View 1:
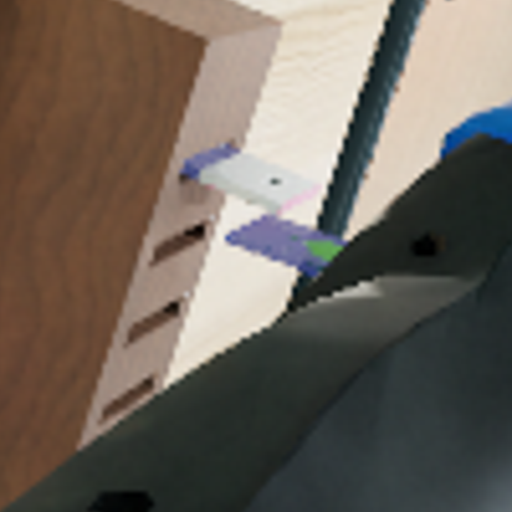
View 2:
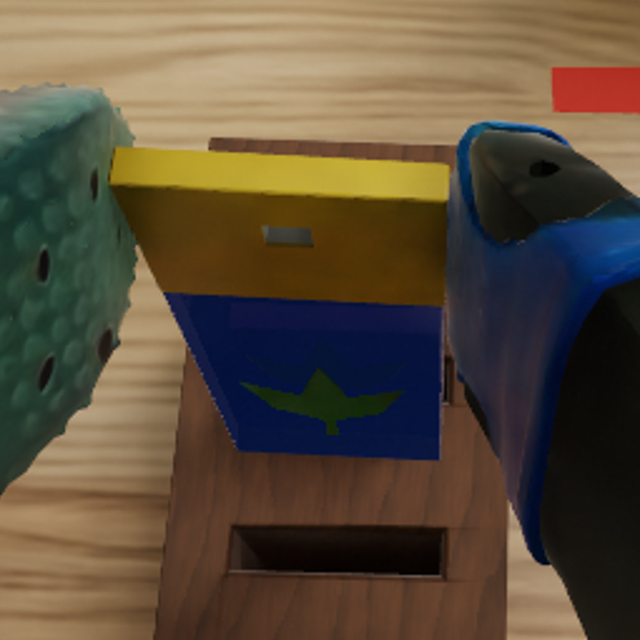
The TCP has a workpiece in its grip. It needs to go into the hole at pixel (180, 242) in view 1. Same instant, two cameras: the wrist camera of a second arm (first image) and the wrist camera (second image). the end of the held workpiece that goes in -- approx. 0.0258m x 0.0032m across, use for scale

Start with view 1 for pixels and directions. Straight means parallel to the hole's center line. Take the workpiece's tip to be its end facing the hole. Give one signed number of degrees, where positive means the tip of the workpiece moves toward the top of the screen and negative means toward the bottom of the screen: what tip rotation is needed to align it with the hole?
3
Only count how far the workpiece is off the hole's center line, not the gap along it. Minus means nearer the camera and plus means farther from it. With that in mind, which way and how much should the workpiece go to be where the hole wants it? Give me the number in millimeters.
+3.5 mm
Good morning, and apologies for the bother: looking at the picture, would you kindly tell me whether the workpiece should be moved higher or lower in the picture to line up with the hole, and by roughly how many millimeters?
Lower, by 10.7 mm
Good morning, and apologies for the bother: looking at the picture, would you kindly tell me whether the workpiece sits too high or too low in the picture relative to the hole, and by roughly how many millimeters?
Too high, by 10.7 mm
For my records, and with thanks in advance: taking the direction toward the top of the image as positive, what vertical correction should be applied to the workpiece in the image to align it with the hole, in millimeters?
-10.7 mm
